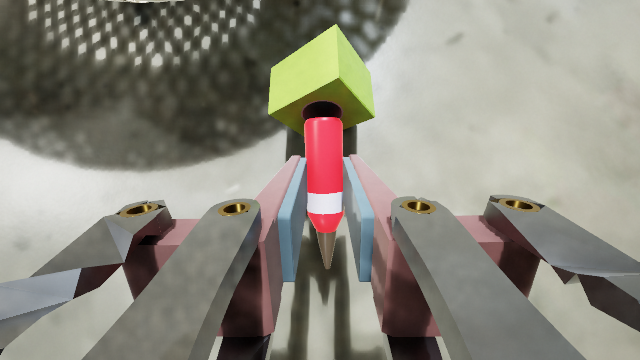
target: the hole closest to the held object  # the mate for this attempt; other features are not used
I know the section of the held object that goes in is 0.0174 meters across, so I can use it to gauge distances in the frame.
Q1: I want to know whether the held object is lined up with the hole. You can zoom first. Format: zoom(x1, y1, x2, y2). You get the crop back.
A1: zoom(190, 70, 410, 290)
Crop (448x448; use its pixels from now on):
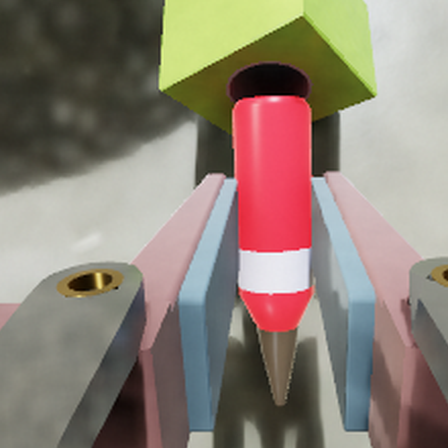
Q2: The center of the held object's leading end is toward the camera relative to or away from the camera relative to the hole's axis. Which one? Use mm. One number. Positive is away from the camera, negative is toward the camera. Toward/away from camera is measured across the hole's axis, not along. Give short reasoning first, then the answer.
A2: Leading end at [271, 100], hole at [269, 89]
Gap along the axis ≈ 3.4 mm
Pushed straight in, it lands at [270, 88]
Its miss has a component of 1.5 px toward the camera
Scale that way ≈ 2.65 px/mm
Offset = 1.5 / 2.65 = 0.6 mm
Final answer: -0.6
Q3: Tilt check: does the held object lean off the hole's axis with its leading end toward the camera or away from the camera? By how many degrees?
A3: toward, 27 deg
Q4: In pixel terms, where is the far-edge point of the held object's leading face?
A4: [271, 105]
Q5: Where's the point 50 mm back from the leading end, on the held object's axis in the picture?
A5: [277, 316]
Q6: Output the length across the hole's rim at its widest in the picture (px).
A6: 79 px
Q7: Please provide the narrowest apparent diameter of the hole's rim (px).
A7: 48 px
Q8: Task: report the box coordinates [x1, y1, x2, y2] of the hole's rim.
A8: [229, 63, 308, 111]
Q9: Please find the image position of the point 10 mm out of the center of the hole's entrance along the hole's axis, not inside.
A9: [270, 127]
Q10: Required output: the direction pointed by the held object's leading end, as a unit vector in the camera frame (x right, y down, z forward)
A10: [-0.03, -0.99, -0.13]
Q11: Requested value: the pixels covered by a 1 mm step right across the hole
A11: 4.4
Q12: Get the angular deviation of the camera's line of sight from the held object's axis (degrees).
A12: 83 deg
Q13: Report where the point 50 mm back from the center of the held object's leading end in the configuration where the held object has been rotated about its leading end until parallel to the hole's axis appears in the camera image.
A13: [276, 325]
